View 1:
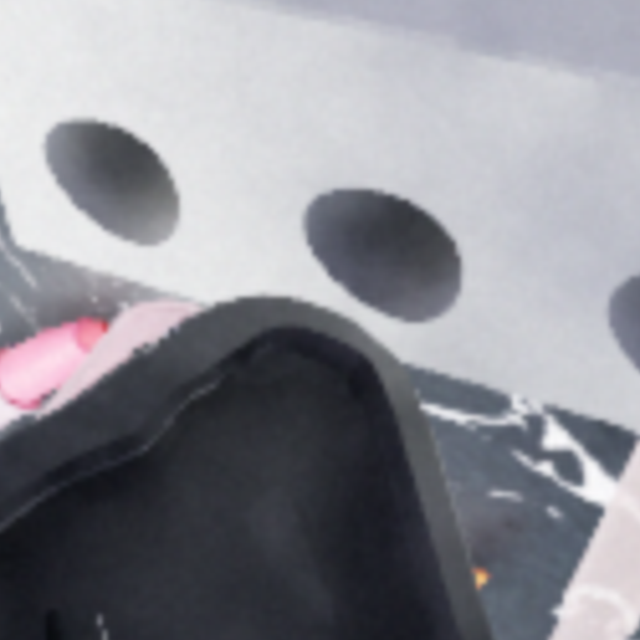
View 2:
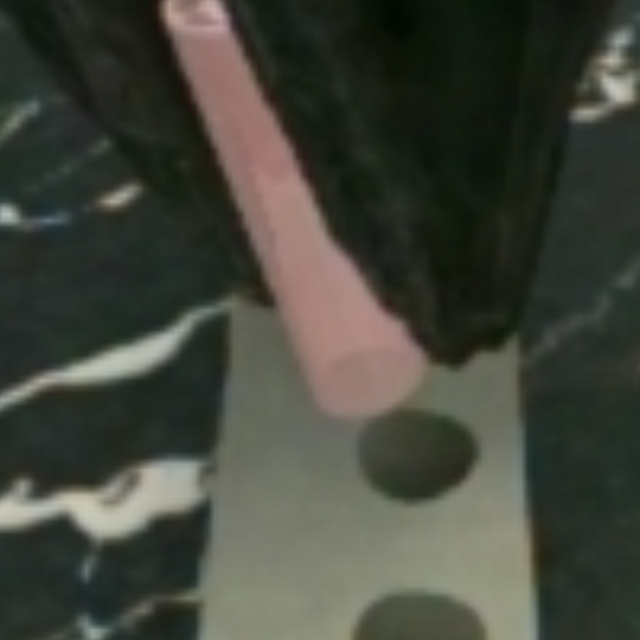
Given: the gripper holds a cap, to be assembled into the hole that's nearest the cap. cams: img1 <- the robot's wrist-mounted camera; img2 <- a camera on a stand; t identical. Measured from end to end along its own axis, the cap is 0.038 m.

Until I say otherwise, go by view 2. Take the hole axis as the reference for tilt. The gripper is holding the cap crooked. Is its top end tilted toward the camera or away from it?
away

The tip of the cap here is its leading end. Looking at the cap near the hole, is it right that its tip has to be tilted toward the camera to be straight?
No

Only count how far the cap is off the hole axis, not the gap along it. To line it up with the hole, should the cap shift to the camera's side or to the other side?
the other side

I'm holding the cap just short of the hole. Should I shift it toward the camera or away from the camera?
I should shift it away from the camera.

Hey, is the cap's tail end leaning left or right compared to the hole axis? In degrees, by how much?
10.5° left

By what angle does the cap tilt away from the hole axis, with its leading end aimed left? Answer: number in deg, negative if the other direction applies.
-10.5
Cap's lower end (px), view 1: (184, 364)
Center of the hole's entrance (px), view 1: (384, 254)
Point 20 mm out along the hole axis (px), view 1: (265, 431)
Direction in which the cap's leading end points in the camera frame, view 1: [0.40, -0.49, 0.77]
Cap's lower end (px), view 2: (367, 378)
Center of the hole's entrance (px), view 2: (416, 453)
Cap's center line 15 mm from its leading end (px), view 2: (326, 252)
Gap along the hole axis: 20 mm
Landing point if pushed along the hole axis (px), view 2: (378, 497)
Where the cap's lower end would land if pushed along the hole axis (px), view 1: (308, 196)
